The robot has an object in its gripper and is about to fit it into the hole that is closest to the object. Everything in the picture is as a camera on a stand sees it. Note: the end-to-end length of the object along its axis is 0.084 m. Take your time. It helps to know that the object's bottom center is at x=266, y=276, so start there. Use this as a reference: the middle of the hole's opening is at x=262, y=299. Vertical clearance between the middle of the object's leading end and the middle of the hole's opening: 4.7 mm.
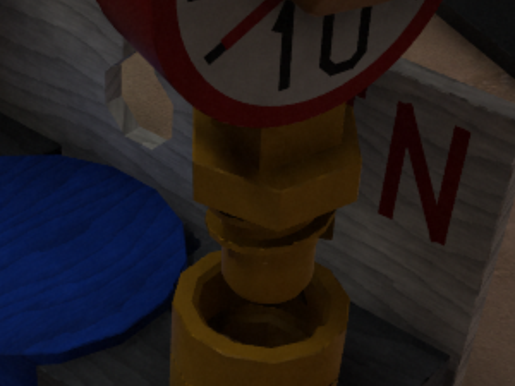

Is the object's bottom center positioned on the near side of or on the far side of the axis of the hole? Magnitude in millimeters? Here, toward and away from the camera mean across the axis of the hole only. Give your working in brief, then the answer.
Bottom at x=266, y=276, hole at x=262, y=299
Gap along the axis ≈ 4.7 mm
Pushed straight in, it lands at x=264, y=297
Its miss has a component of 1.6 px to the far side
Scale that way ≈ 3.92 px/mm
Offset = 1.6 / 3.92 = 0.4 mm
So: 0.4 mm to the far side
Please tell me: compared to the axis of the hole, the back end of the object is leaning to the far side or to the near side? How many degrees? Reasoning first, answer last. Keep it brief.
If it were straight, the object would be seen about 50° from end-on
It's seen about 47° from end-on
Its back end leans 50 - 47 = 3° to the near side, so its bottom points to the far side
So: 3° to the near side
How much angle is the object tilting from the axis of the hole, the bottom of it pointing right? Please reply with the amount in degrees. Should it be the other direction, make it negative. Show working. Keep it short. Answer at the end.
Bottom at x=266, y=276
30 mm back along its center line: x=275, y=126
If it were straight, that would be at x=283, y=119
The difference has a component of 6.8 px left
At about 6.88 px/mm, that's 6.8 / 6.88 = 1.0 mm
Its back end leans asin(1.0 / 30) = 2° that way, so its bottom points right
So: 2
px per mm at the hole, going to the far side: 3.9
